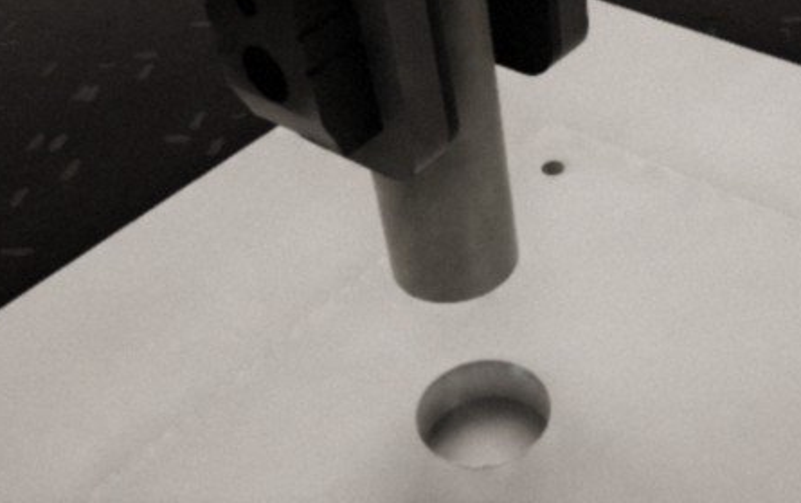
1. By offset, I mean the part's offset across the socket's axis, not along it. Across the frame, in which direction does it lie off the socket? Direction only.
left

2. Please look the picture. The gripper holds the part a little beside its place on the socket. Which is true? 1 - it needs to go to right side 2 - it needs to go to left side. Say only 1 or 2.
1

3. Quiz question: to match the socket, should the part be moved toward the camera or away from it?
Toward it

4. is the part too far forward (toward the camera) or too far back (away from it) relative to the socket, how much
too far back, 8 mm

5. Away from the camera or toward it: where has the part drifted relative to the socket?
Away from it
